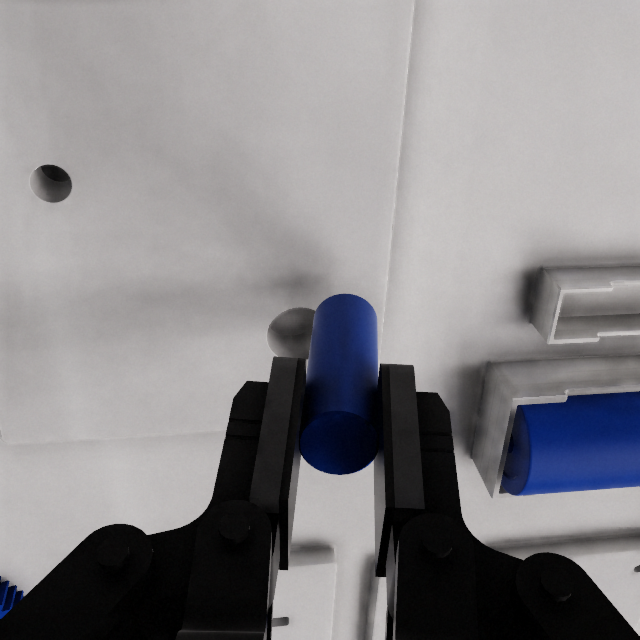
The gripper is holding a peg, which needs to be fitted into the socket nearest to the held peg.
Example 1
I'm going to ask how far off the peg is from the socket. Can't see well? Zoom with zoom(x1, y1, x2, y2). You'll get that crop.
zoom(180, 150, 550, 520)
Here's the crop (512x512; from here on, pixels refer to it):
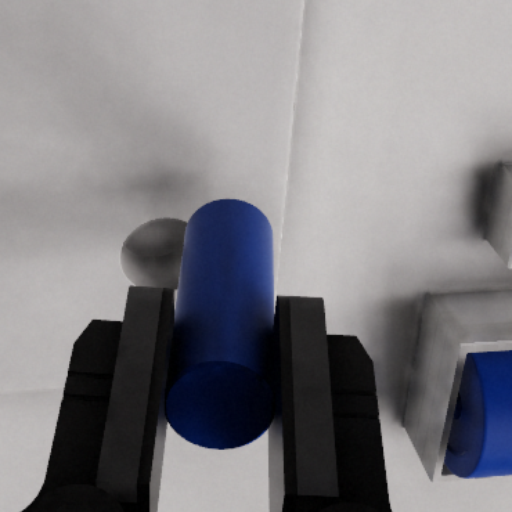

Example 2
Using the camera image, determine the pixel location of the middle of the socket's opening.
(163, 256)

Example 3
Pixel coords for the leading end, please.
(229, 236)

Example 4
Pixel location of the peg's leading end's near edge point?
(218, 198)

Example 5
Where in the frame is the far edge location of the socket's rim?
(174, 290)

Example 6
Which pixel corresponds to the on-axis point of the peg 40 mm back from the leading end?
(221, 369)

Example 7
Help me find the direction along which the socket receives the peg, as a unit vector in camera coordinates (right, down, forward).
[-0.15, -0.50, 0.85]

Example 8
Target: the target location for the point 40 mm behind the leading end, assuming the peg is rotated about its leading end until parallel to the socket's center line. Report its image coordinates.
(277, 370)

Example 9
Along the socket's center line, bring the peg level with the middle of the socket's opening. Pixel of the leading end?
(217, 205)

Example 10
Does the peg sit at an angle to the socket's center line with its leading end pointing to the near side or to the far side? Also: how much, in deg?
far side, 3.7 degrees

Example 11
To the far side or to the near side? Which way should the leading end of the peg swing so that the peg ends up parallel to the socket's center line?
near side

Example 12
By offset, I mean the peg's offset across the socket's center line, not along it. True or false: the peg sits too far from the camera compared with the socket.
False

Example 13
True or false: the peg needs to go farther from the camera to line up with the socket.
True
